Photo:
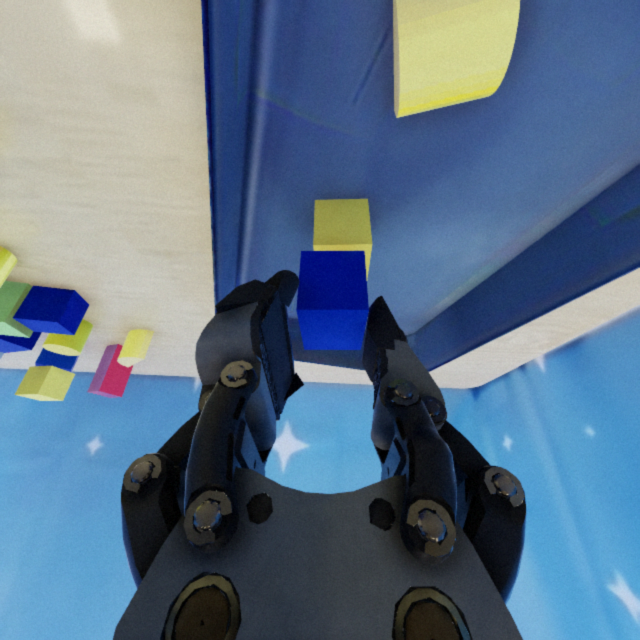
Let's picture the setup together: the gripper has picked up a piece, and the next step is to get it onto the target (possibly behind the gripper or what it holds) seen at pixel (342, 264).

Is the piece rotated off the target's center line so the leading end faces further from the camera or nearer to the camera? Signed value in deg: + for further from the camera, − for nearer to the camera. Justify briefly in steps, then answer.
If it were straight, the piece would be seen about 52° from end-on
It's seen about 51° from end-on
Its back end leans 52 - 51 = 1° nearer to the camera, so its leading end points further from the camera
=> 1
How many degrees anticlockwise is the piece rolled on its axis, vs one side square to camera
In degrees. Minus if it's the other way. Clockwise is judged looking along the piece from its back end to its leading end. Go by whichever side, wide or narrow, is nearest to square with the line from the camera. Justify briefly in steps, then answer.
Across its leading end, its midline runs from (304, 277) to (360, 277)
Square to the camera, that would run from (304, 277) to (360, 277)
So it's rolled about 0°
=> 0
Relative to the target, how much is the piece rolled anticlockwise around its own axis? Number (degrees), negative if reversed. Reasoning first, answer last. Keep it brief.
Across its leading end, its midline runs from (304, 277) to (360, 277)
Matched to the target, that would run from (304, 277) to (360, 276)
So it's rolled about 1° clockwise
=> -1
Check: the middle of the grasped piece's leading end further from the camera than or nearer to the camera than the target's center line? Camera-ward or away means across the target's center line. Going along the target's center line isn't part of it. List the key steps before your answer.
Leading end at (332, 277), target at (342, 264)
Gap along the axis ≈ 10.4 mm
Pushed straight on, it lands at (332, 260)
Its miss has a component of 4.4 px nearer to the camera
Scale that way ≈ 1.32 px/mm
Offset = 4.4 / 1.32 = 3.3 mm
=> Nearer
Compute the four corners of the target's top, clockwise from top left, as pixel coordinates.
(312, 245), (372, 244), (367, 281), (316, 282)
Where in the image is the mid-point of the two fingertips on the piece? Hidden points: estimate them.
(332, 310)
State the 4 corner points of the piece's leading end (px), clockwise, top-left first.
(301, 251), (364, 250), (358, 298), (307, 298)
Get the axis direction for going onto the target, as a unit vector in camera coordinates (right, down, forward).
[0.03, -0.87, 0.49]
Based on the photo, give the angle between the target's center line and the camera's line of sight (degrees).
50
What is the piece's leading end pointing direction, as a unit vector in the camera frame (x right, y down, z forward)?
[0.03, -0.86, 0.51]
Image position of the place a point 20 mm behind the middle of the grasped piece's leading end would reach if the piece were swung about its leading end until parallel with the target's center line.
(332, 313)
